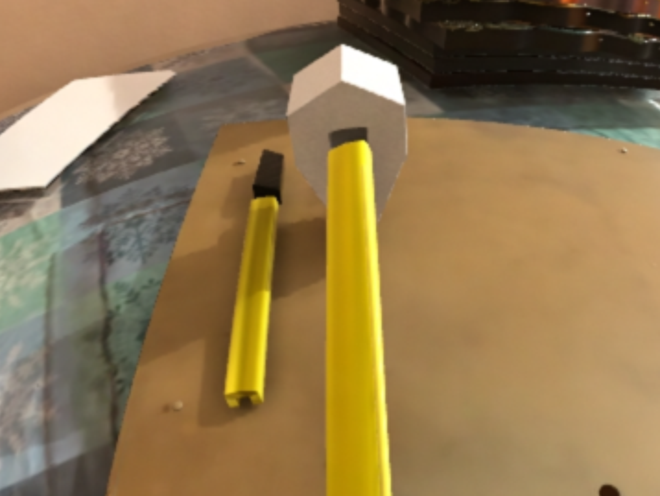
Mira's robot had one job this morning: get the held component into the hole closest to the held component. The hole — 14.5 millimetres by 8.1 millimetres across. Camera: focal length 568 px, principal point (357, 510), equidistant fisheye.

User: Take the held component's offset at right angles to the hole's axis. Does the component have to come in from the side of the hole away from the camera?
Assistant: No
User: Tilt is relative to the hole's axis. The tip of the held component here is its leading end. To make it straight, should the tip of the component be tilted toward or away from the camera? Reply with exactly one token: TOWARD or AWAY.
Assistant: AWAY
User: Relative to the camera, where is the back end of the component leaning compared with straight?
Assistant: Away from the camera
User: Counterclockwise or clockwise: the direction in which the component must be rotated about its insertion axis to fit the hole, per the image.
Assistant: clockwise
